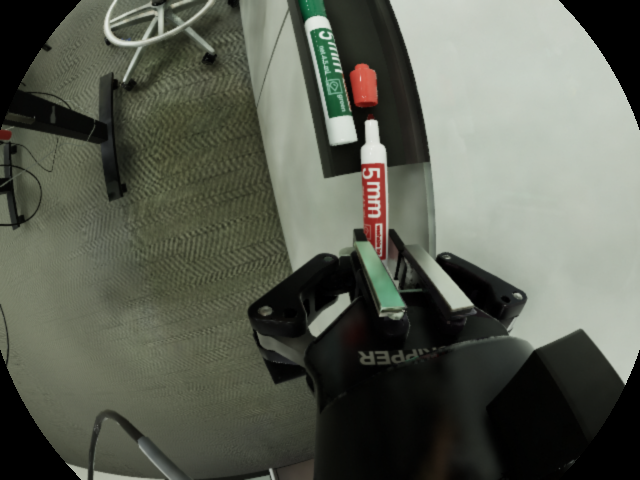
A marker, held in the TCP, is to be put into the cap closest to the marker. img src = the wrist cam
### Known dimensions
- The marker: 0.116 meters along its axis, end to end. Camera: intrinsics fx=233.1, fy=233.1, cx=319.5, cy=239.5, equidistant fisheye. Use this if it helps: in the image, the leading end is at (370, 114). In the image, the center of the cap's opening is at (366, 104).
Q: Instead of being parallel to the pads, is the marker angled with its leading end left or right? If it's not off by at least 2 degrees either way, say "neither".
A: left

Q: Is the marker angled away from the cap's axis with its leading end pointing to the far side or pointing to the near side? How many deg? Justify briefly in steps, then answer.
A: If it were straight, the marker would be seen about 77° from end-on
It's seen about 74° from end-on
Its back end leans 77 - 74 = 3° to the near side, so its leading end points to the far side
Answer: 3 degrees to the far side
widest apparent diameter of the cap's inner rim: 20 px
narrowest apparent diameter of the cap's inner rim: 5 px
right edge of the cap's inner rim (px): (376, 103)
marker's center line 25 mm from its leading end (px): (373, 149)
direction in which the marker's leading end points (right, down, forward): [-0.06, -0.97, -0.25]
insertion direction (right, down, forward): [-0.08, -0.95, -0.29]
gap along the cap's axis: 6.8 mm
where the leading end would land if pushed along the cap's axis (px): (369, 104)
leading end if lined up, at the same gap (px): (367, 113)
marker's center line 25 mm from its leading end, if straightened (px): (373, 149)
